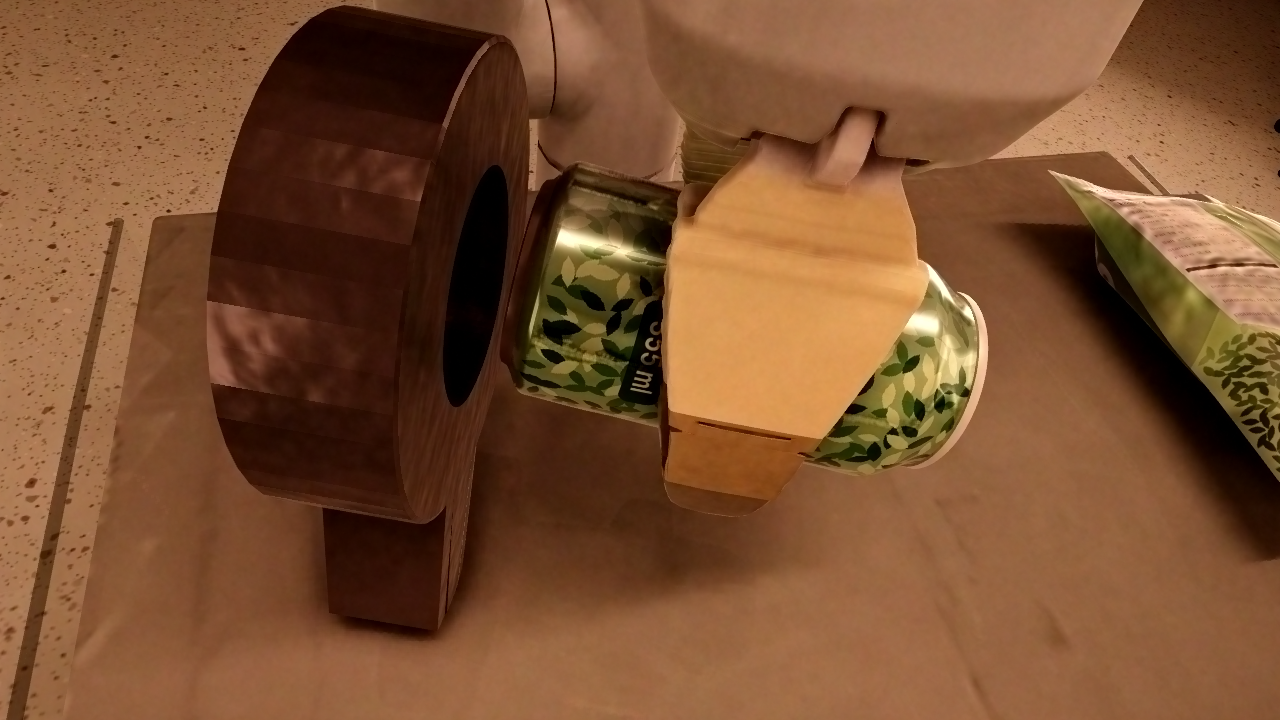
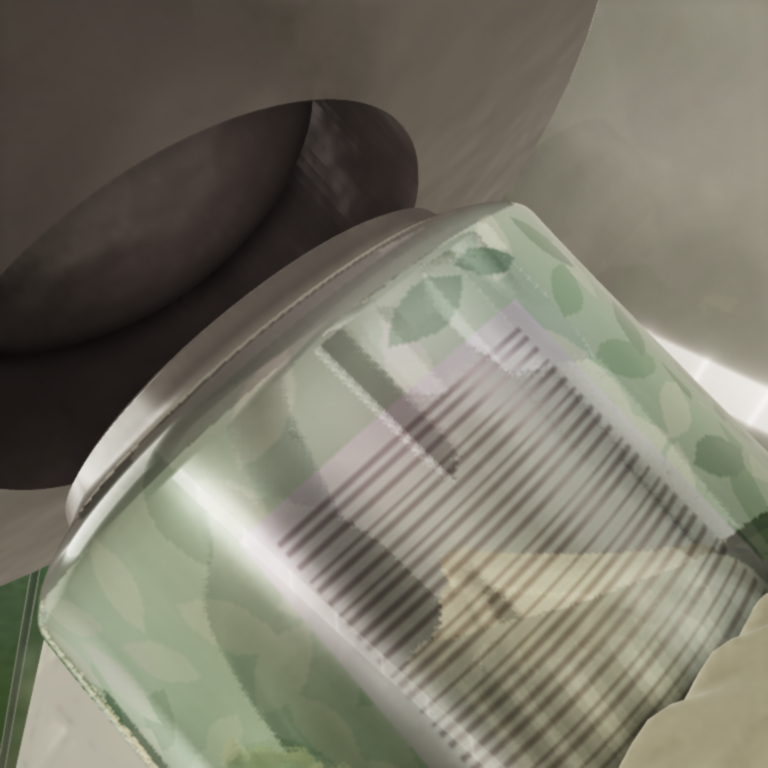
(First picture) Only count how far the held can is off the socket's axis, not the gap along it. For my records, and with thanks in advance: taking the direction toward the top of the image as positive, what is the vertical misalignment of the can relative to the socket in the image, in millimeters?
+6.8 mm
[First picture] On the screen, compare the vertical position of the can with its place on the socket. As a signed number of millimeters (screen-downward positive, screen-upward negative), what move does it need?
+6.8 mm
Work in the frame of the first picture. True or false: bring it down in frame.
True
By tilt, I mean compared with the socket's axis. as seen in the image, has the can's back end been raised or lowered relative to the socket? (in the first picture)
it's been lowered.
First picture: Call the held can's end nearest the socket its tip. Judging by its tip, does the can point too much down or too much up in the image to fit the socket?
up
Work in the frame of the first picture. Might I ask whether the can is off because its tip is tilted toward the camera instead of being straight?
Yes
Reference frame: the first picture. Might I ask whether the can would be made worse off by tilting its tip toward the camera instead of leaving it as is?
Yes
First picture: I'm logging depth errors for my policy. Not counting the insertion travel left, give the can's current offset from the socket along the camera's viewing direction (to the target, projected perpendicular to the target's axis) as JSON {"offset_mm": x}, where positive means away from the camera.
{"offset_mm": -0.7}
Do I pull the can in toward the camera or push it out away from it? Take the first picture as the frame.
Push it out away from the camera, 0.7 mm.
